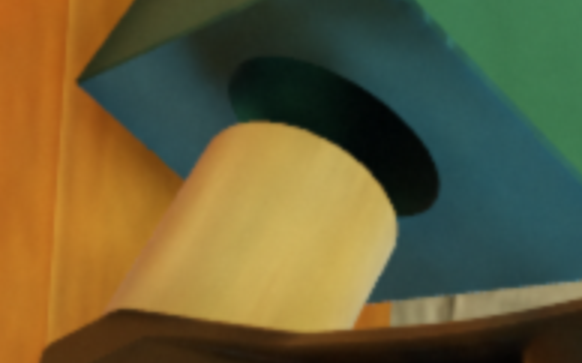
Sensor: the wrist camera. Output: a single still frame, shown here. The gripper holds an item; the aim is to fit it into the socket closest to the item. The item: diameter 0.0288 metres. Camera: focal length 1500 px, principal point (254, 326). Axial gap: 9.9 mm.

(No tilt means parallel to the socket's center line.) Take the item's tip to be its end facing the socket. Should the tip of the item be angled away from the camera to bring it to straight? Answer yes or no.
no
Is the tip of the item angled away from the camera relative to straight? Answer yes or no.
yes
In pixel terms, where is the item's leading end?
(301, 196)
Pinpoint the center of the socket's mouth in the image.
(331, 140)
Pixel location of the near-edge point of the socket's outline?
(364, 88)
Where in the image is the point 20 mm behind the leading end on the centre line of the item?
(238, 306)
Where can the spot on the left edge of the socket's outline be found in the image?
(230, 75)
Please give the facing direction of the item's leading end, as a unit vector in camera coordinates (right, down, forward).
[0.42, -0.76, 0.50]
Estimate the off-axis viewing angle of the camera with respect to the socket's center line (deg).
62 degrees
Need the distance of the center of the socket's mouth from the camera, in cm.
21.1 cm
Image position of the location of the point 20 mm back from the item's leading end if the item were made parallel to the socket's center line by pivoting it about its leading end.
(227, 312)
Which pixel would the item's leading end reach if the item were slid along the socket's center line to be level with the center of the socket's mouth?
(335, 142)
